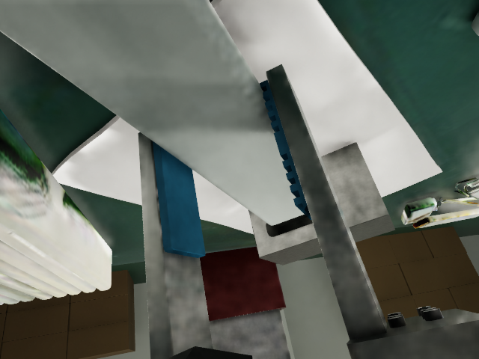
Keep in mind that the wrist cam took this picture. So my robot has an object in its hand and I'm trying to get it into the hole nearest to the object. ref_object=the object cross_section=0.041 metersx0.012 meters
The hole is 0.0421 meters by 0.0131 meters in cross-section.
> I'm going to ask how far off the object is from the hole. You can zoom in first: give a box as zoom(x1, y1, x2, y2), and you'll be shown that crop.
zoom(90, 70, 350, 330)
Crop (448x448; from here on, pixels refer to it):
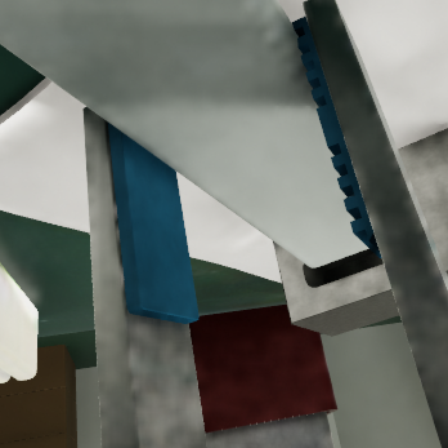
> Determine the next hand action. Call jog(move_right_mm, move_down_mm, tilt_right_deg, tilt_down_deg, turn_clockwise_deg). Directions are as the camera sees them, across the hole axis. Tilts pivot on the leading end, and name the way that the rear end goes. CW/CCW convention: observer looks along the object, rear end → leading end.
jog(-9.2, 1.9, -4, 2, 1)
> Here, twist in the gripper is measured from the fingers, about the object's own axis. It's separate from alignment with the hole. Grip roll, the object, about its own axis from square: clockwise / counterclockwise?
counterclockwise
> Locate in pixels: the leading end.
(353, 237)
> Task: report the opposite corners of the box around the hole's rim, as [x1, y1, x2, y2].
[300, 225, 404, 290]
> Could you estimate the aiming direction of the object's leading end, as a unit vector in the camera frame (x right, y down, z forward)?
[0.43, 0.37, 0.82]
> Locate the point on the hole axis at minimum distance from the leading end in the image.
(330, 245)
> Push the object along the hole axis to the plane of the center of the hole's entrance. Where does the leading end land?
(371, 251)
